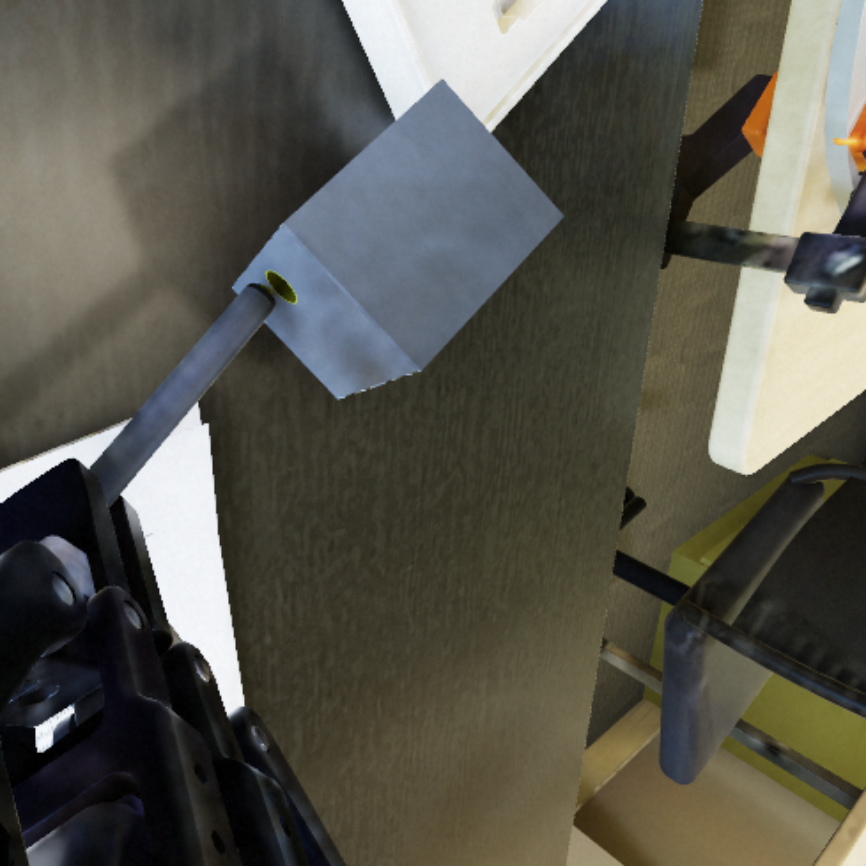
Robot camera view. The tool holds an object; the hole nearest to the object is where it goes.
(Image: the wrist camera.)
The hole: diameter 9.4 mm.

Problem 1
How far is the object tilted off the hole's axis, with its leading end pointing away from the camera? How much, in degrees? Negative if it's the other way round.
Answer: 5.3
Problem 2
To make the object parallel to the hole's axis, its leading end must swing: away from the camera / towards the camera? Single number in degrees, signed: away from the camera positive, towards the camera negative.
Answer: -5.3
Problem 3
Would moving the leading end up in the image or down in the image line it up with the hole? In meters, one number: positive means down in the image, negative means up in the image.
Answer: 0.002
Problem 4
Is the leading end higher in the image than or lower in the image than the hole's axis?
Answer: Higher
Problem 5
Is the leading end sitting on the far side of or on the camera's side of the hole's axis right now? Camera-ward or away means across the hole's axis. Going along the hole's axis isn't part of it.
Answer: Far side
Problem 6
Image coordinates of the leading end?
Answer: (267, 288)
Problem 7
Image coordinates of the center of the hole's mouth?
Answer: (281, 287)
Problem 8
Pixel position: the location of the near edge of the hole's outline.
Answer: (286, 282)
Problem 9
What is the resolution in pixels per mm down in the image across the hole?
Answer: 4.3
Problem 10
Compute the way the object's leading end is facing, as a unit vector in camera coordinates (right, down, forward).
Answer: [0.56, -0.73, 0.39]
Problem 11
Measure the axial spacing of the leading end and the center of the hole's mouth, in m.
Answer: 0.002
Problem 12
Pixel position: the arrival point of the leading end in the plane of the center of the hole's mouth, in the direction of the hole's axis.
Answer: (272, 283)
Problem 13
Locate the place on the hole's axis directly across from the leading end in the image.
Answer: (276, 292)
